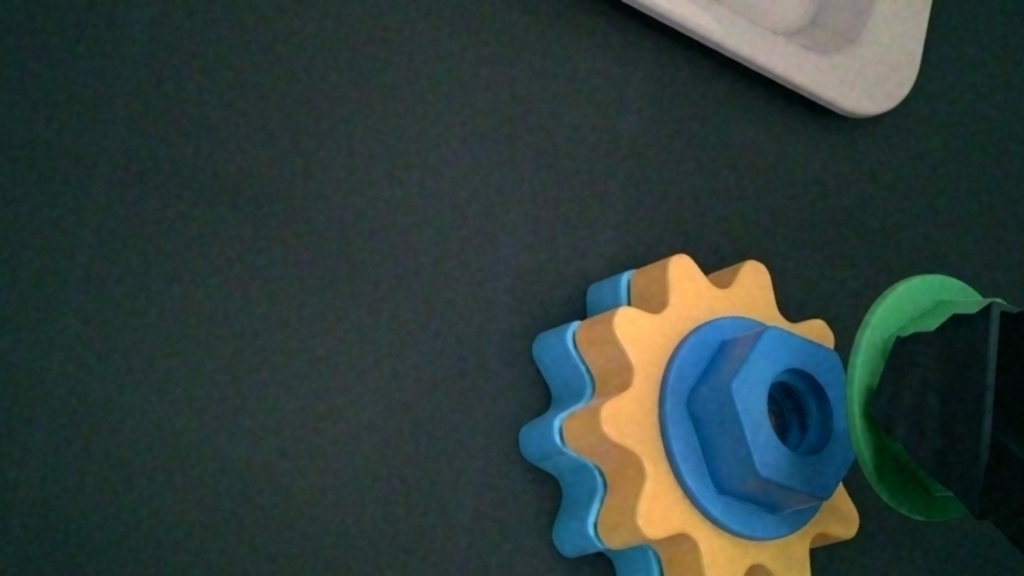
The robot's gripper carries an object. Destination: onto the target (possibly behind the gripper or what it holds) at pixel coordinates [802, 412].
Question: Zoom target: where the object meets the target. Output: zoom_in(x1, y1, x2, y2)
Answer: zoom_in(624, 176, 1024, 576)
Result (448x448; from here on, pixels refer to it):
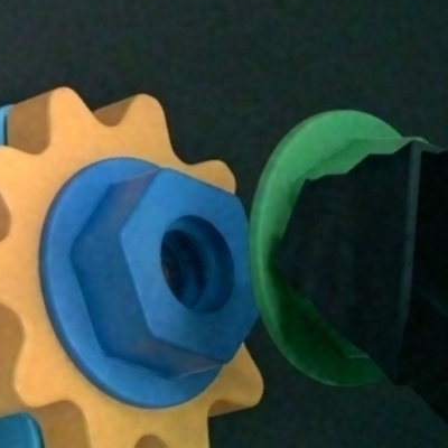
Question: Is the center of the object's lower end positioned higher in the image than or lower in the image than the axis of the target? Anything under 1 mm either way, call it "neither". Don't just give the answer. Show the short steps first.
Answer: Leading end at [339, 247], target at [199, 264]
Gap along the axis ≈ 23.6 mm
Pushed straight on, it lands at [207, 285]
Its miss has a component of 21.7 px toward the bottom of the picture
Scale that way ≈ 7.66 px/mm
Offset = 21.7 / 7.66 = 2.8 mm
Answer: Lower
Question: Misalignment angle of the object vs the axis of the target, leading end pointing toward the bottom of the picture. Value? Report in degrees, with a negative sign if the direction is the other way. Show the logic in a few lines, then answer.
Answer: Leading end at [339, 247]
10 mm back along its center line: [401, 246]
If it were straight, that would be at [399, 230]
The difference has a component of 16.1 px toward the bottom of the picture
At about 8.21 px/mm, that's 16.1 / 8.21 = 2.0 mm
Its tail end leans asin(2.0 / 10) = 12° that way, so its leading end points toward the top of the picture
Answer: -12
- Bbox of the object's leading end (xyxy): [245, 110, 428, 384]
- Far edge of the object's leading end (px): [427, 223]
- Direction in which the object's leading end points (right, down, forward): [-0.64, 0.04, 0.77]
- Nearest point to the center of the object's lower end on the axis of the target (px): [330, 226]
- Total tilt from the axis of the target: 11°
